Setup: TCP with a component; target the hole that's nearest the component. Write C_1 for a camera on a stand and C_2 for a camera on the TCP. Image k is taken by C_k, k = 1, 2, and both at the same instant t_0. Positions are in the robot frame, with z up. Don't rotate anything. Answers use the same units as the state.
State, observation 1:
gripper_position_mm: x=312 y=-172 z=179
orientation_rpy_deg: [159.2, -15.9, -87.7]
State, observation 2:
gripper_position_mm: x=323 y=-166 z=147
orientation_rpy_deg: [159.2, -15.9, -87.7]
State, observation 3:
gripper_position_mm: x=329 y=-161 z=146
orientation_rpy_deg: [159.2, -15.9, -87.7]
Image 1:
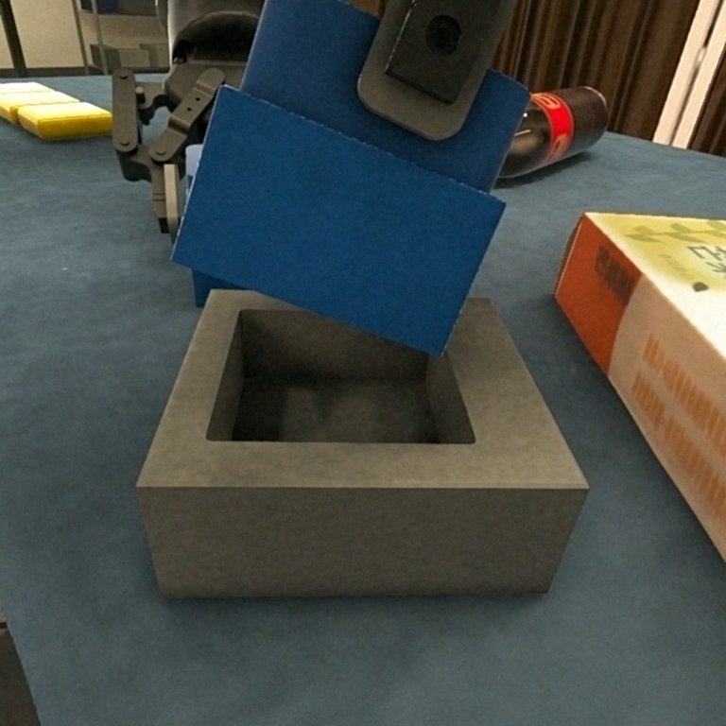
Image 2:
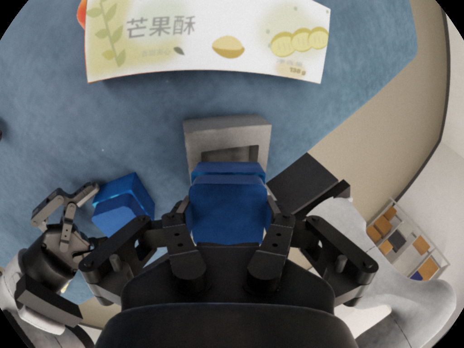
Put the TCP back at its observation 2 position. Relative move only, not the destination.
x=-6 y=-5 z=1
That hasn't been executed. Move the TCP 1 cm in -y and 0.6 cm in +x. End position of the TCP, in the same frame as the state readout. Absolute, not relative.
x=335 y=-171 z=146
